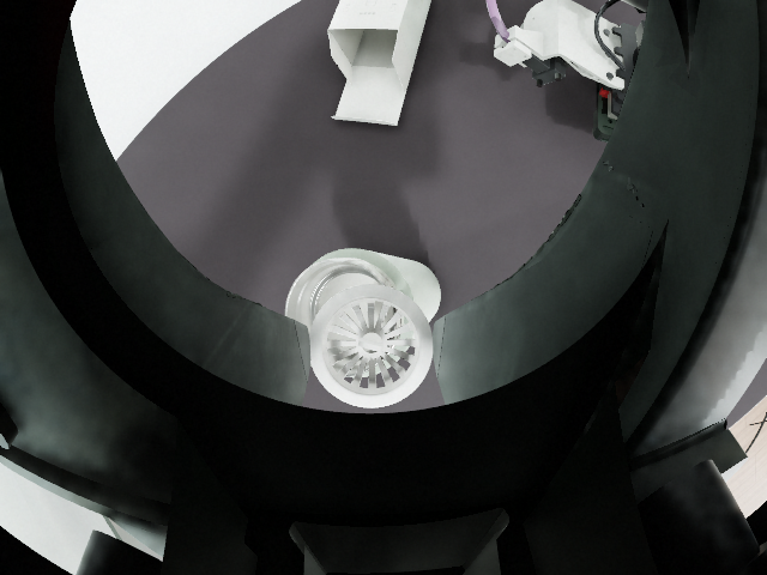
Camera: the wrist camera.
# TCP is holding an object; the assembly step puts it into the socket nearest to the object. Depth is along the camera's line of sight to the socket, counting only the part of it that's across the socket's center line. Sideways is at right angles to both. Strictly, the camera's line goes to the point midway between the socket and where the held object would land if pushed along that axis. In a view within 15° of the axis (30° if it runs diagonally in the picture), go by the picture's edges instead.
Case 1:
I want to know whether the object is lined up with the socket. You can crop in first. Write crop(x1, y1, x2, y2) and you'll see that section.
crop(210, 180, 510, 480)
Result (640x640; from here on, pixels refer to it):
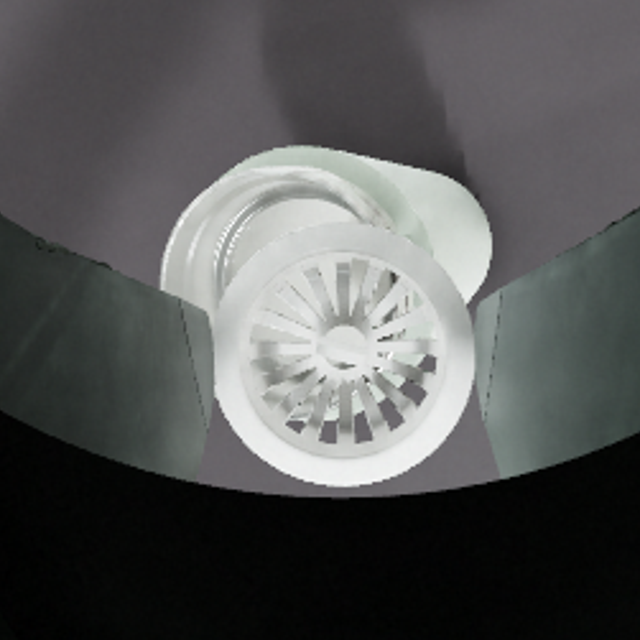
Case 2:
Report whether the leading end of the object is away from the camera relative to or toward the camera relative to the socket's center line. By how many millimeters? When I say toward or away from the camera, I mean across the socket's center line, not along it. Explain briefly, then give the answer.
Leading end at (344, 347), socket at (270, 296)
Gap along the axis ≈ 6.6 mm
Pushed straight in, it lands at (353, 340)
Its miss has a component of 55.1 px toward the camera
Scale that way ≈ 4.88 px/mm
Offset = 55.1 / 4.88 = 11.3 mm
Answer: Toward, 11.3 mm
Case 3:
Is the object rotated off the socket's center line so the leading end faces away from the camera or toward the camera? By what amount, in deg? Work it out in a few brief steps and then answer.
Leading end at (344, 347)
10 mm back along its center line: (343, 352)
If it were straight, that would be at (328, 358)
The difference has a component of 15.4 px toward the camera
At about 5.61 px/mm, that's 15.4 / 5.61 = 2.7 mm
Its rear end leans asin(2.7 / 10) = 16° that way, so its leading end points away from the camera
Answer: Away, 16 degrees
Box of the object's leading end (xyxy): [259, 262, 429, 430]
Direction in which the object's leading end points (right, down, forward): [-0.01, 0.07, 1.00]
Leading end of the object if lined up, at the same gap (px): (257, 301)
